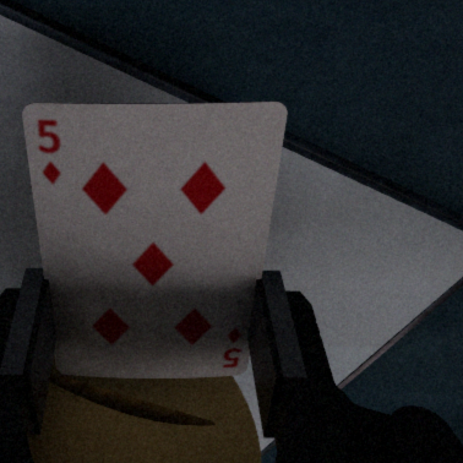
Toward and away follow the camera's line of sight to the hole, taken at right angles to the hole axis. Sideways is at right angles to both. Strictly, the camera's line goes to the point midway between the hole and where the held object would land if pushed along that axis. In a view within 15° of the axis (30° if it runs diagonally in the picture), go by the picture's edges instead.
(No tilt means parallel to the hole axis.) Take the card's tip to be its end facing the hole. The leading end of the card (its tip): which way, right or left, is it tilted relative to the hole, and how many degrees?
Right, 23°

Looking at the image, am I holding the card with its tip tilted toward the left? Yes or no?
No

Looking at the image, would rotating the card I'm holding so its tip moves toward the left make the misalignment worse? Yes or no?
No

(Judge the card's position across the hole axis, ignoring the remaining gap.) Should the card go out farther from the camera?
No

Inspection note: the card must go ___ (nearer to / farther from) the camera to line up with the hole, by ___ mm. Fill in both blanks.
Nearer to, 1.7 mm

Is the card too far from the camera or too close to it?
Too far from the camera, by 1.7 mm.
